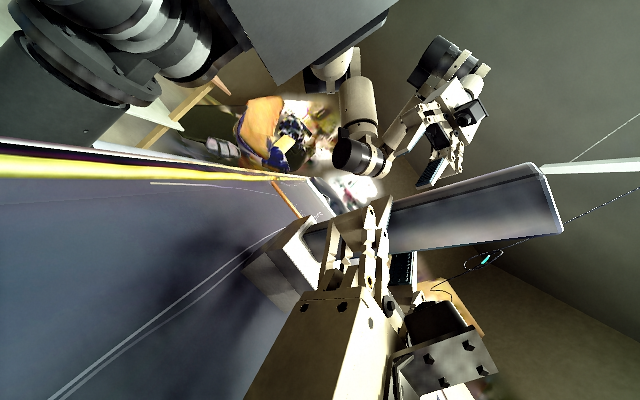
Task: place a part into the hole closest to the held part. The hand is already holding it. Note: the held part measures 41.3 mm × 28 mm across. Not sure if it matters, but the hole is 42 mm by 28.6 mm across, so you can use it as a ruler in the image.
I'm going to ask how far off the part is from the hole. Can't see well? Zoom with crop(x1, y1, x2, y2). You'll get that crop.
crop(260, 160, 430, 330)
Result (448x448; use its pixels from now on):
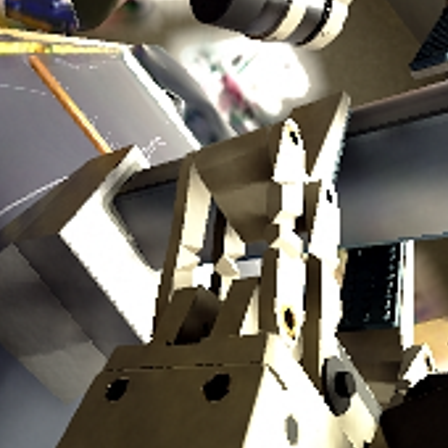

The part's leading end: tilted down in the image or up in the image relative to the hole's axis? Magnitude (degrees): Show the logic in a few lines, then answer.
Leading end at [145, 219]
50 mm back along its center line: [230, 202]
If it were straight, that would be at [229, 201]
The difference has a component of 0.4 px down in the image
At about 2.47 px/mm, that's 0.4 / 2.47 = 0.2 mm
Its back end leans asin(0.2 / 50) = 0° that way
=> 0°

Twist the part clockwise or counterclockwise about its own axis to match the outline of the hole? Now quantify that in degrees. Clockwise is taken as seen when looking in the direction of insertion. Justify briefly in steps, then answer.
Across its leading end, its midline runs from [125, 184] to [165, 254]
Matched to the hole, that would run from [122, 187] to [167, 250]
So it's rolled about 7° clockwise
=> 7° counterclockwise

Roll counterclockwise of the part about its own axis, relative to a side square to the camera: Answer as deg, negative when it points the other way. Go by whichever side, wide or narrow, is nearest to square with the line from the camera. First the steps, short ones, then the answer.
Across its leading end, its midline runs from [125, 184] to [165, 254]
Square to the camera, that would run from [137, 178] to [153, 262]
So it's rolled about 26° counterclockwise
=> 26

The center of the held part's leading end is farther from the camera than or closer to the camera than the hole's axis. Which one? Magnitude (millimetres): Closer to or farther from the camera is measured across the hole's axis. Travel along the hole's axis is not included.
2.4 mm closer

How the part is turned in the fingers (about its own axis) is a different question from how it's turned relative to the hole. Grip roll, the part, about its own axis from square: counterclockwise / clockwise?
Clockwise

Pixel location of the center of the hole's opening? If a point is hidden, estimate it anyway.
[146, 219]

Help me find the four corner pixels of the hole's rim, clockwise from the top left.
[137, 167], [182, 232], [156, 274], [106, 205]

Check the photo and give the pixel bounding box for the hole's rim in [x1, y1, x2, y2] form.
[106, 167, 182, 274]

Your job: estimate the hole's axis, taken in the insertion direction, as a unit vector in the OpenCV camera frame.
[-0.71, 0.28, 0.65]

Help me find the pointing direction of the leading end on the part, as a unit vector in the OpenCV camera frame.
[-0.72, 0.28, 0.64]

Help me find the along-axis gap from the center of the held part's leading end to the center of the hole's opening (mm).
1.6

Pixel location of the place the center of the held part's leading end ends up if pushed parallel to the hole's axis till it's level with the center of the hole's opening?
[143, 220]
